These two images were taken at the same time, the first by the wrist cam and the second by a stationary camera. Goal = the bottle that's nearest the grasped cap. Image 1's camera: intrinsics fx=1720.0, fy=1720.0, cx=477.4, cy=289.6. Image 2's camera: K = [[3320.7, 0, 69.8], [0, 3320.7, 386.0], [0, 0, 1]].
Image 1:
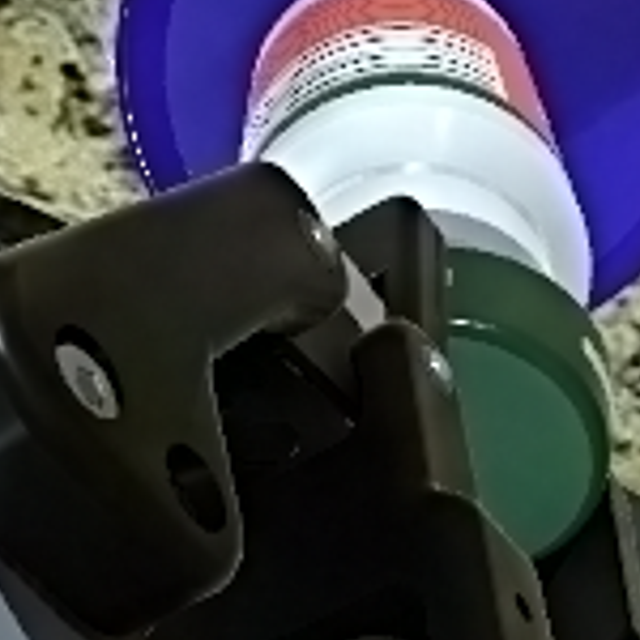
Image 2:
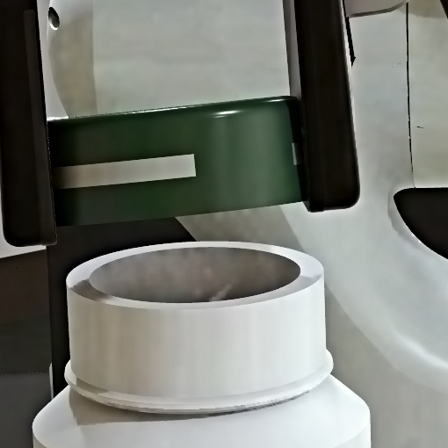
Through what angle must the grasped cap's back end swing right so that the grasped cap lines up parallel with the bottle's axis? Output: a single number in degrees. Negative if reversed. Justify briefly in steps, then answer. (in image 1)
Leading end at (454, 382)
10 mm back along its center line: (445, 432)
If it were straight, that would be at (459, 421)
The difference has a component of 15.4 px left
At about 8.66 px/mm, that's 15.4 / 8.66 = 1.8 mm
Its back end leans asin(1.8 / 10) = 10° that way, so its leading end points right
Answer: 10

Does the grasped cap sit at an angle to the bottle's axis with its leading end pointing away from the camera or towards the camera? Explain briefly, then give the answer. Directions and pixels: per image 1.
If it were straight, the grasped cap would be seen about 27° from end-on
It's seen about 36° from end-on
Its back end leans 36 - 27 = 9° away from the camera, so its leading end points towards the camera
Answer: Towards

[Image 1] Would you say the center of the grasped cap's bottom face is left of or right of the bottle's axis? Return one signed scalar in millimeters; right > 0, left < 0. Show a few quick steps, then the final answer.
Leading end at (454, 382), bottle at (418, 348)
Gap along the axis ≈ 10.3 mm
Pushed straight on, it lands at (448, 345)
Its miss has a component of 30.5 px right
Scale that way ≈ 7.94 px/mm
Offset = 30.5 / 7.94 = 3.8 mm
Answer: 3.8
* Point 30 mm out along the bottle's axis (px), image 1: (431, 466)
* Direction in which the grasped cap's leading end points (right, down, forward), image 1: [0.09, -0.54, 0.84]
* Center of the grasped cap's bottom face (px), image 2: (180, 212)
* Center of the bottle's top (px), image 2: (194, 274)
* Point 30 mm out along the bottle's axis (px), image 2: (186, 72)
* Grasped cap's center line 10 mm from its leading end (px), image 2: (173, 143)
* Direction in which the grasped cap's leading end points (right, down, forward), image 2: [0.10, 0.99, 0.08]
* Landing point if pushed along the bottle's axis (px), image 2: (183, 280)

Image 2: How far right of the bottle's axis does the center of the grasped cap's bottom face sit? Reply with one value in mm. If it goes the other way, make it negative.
-1.6

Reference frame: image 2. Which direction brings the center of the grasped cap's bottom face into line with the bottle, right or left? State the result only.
Right

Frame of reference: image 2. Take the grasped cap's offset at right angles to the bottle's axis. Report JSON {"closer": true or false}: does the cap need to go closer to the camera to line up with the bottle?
{"closer": false}
